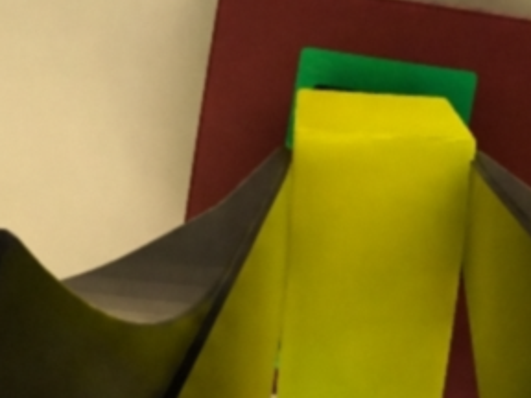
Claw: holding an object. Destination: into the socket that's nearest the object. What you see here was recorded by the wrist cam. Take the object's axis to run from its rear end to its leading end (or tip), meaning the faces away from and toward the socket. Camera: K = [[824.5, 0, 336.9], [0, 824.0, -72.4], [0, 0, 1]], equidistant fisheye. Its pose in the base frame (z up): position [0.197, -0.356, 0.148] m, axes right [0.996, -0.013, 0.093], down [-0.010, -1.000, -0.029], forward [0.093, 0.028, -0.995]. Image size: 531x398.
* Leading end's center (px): (360, 231)
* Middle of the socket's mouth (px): (361, 227)
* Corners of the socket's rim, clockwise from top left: (314, 83), (455, 103), (404, 353), (270, 339)
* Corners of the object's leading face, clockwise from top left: (297, 87), (447, 96), (417, 356), (279, 350)
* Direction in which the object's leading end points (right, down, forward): [-0.03, -0.02, 1.00]
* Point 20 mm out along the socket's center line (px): (373, 259)
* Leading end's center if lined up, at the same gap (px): (368, 245)
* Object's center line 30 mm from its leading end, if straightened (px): (381, 288)
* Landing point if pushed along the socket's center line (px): (353, 213)
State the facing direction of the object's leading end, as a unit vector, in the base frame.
[0.06, 0.05, -1.00]
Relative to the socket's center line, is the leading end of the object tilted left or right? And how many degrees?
Right, 4°
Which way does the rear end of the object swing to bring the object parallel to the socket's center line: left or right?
Right
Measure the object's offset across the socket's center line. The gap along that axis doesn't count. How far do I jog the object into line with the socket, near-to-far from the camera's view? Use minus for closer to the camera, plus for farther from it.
+3.6 mm
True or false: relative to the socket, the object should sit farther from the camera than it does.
True
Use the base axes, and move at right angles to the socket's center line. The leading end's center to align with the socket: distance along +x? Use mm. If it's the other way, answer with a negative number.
1.6
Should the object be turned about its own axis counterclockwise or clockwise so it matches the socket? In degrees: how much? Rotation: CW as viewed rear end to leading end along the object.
Clockwise, 5°
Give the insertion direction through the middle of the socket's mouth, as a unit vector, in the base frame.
[0.00, 0.00, -1.00]
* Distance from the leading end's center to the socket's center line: 3.6 mm
